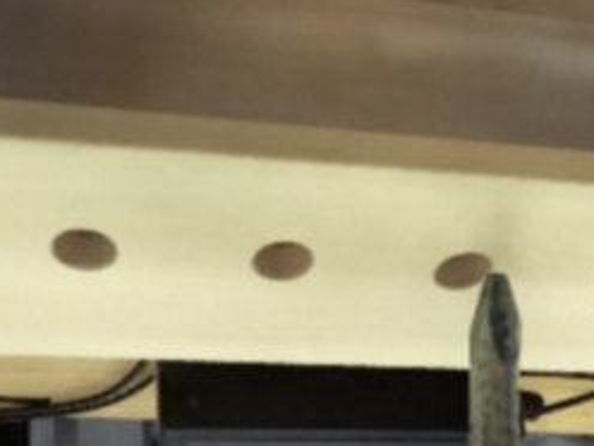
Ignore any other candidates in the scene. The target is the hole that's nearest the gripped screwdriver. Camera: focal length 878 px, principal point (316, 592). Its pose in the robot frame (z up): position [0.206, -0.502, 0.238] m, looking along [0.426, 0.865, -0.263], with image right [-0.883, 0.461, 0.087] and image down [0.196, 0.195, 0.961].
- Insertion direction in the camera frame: [-0.09, -0.96, 0.26]
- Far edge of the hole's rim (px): (466, 287)
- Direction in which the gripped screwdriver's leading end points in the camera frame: [0.07, -0.97, 0.25]
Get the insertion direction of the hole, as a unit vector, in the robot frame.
[0.00, 0.00, -1.00]
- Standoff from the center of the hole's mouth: 4 mm
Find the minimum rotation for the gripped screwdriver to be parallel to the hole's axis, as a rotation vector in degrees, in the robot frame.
[-3, -8, 0]
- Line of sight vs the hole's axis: 56.3°
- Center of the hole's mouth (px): (463, 272)
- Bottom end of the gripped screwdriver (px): (496, 277)
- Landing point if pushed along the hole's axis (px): (493, 260)
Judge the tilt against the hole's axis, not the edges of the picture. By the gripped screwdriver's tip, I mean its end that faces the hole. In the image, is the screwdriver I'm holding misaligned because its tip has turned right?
Yes
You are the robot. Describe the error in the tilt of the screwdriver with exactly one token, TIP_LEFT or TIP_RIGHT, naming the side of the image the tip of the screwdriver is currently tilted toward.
TIP_RIGHT
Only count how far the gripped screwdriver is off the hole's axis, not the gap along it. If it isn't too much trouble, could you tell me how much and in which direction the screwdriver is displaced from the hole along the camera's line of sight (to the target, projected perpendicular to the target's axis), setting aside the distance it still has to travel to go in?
2 mm toward the camera
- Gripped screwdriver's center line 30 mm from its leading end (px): (494, 404)
